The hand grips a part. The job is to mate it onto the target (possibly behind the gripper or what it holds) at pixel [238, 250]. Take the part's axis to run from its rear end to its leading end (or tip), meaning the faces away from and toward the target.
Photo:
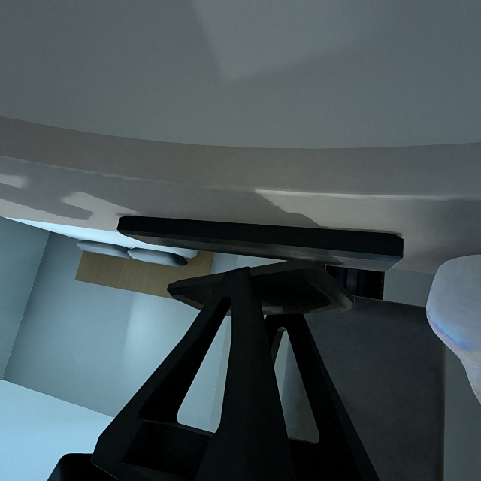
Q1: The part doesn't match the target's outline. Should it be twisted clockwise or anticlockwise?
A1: clockwise
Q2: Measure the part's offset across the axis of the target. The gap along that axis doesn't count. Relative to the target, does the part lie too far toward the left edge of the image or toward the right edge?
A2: It lies too far toward the right edge.
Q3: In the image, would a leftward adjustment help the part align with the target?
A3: Yes
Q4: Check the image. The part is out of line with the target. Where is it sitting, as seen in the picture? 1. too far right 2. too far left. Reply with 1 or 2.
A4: 1
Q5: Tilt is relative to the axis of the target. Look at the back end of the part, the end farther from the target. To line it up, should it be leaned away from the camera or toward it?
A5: Away
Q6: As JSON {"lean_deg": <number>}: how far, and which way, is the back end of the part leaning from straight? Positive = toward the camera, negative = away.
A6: {"lean_deg": 18.7}
